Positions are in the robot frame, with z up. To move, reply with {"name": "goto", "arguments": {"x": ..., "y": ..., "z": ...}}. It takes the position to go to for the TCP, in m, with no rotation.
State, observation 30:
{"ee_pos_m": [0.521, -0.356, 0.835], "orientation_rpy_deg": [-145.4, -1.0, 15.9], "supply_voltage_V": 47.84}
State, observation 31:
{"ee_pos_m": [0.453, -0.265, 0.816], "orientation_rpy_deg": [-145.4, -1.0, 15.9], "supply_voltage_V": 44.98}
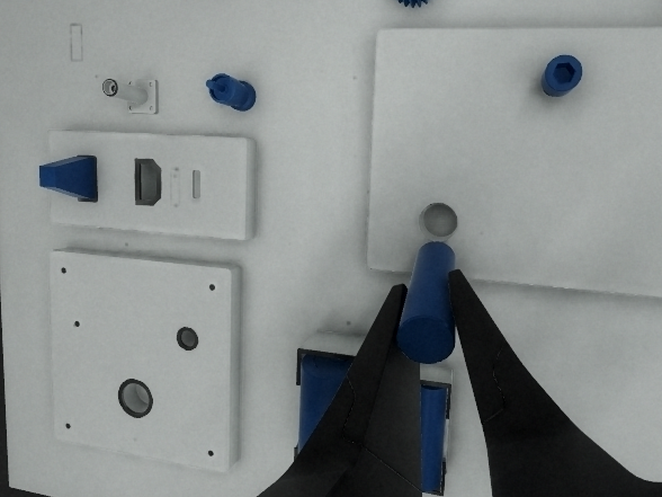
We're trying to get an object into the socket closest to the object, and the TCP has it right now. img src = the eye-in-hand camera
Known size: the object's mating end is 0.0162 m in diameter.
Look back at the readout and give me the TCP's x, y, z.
[0.453, -0.265, 0.816]
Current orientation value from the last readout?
[-145.4, -1.0, 15.9]
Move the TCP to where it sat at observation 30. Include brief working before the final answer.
Now at [0.453, -0.265, 0.816]
Move by [0.068, -0.091, 0.019]
x: 0.453 + 0.068 = 0.521
y: -0.265 - 0.091 = -0.356
z: 0.816 + 0.019 = 0.835
Answer: {"name": "goto", "arguments": {"x": 0.521, "y": -0.356, "z": 0.835}}
